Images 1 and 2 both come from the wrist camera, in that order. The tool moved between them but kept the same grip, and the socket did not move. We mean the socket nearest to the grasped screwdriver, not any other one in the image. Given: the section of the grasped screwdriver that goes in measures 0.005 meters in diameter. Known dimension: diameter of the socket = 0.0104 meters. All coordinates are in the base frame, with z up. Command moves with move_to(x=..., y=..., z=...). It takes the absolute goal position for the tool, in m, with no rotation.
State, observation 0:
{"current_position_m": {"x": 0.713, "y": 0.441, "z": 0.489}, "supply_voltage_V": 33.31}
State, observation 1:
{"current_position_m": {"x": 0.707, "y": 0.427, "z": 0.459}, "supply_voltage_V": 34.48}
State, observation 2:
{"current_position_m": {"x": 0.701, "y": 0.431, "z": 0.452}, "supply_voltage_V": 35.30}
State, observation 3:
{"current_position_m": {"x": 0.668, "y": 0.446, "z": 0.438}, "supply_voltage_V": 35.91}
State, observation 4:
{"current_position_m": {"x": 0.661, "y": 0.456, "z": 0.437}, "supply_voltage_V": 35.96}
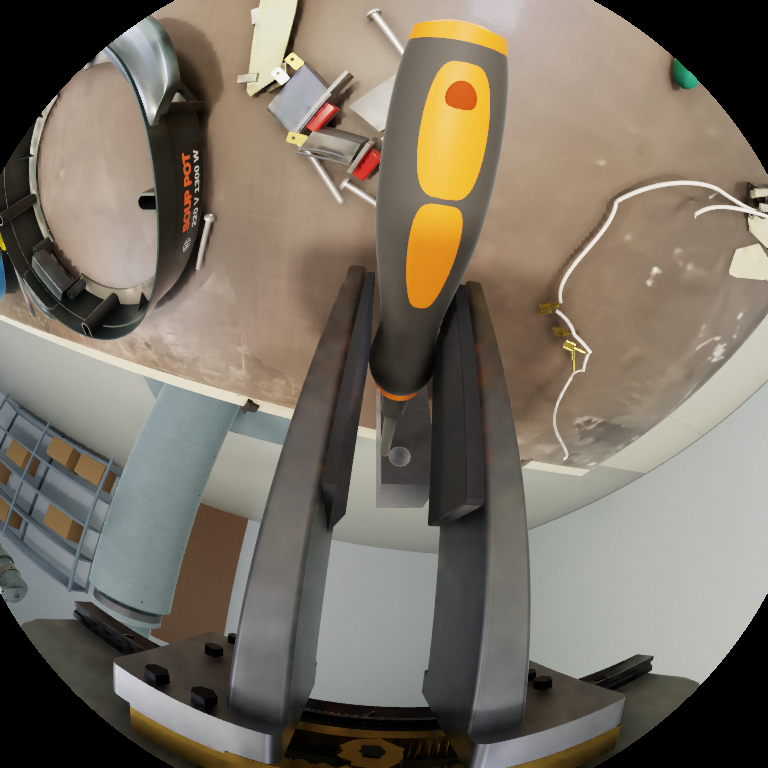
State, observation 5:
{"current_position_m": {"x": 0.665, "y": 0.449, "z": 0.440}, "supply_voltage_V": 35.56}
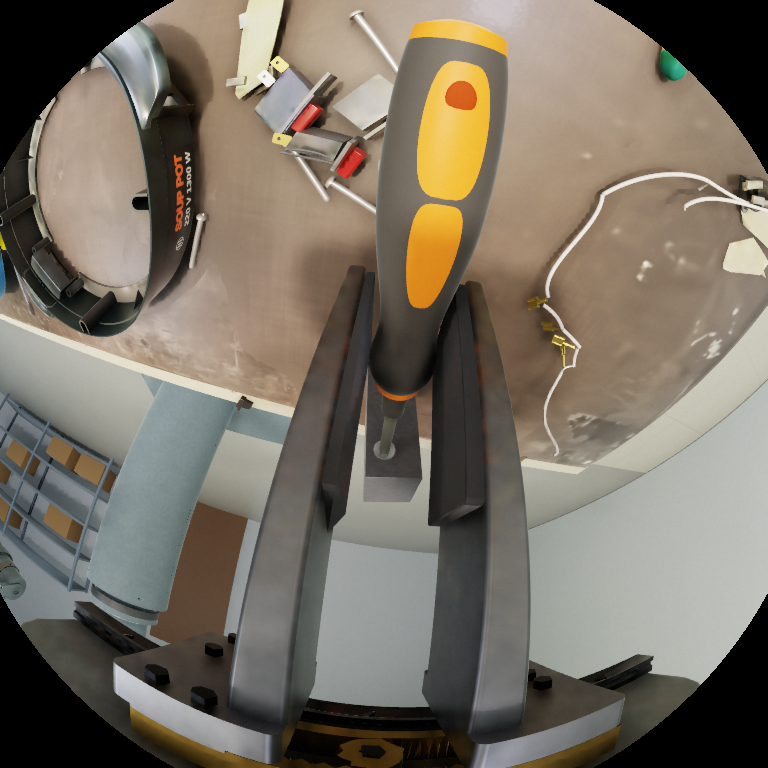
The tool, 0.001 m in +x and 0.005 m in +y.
move_to(x=0.666, y=0.454, z=0.440)
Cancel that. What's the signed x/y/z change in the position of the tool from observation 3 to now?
{"x": -0.003, "y": 0.003, "z": 0.002}
